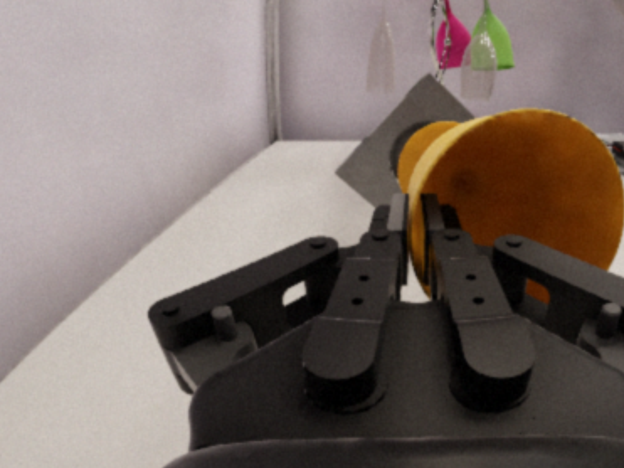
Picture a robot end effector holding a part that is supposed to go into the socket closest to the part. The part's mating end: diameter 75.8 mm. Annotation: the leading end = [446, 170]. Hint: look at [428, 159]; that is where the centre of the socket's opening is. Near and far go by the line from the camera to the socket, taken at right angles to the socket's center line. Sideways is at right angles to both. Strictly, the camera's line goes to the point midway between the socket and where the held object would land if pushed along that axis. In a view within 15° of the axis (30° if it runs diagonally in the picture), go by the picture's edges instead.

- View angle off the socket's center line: 17°
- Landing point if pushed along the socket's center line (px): [433, 145]

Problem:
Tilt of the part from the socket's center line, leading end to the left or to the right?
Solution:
Left

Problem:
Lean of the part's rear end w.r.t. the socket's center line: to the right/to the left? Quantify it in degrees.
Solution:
5° right

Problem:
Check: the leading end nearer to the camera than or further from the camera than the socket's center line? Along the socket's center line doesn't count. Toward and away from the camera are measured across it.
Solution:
Nearer
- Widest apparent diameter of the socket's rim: 77 px
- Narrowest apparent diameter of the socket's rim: 73 px

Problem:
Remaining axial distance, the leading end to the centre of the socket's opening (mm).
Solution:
Unclear at this size: about 54 to 92 mm. A closer look would help.

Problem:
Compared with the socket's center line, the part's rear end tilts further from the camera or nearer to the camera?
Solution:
Nearer

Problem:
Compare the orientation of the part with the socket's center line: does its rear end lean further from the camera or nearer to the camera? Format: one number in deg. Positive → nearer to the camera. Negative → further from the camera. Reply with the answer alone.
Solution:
+9
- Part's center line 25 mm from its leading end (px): [452, 174]
